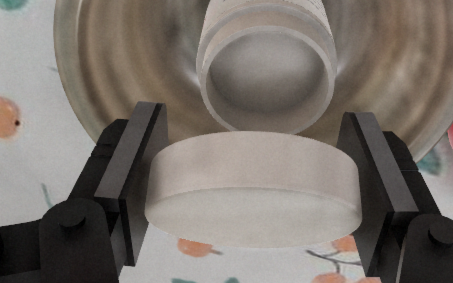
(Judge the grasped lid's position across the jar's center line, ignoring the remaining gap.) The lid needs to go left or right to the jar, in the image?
Right

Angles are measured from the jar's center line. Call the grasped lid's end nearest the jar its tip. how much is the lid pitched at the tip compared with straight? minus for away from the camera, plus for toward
+26°
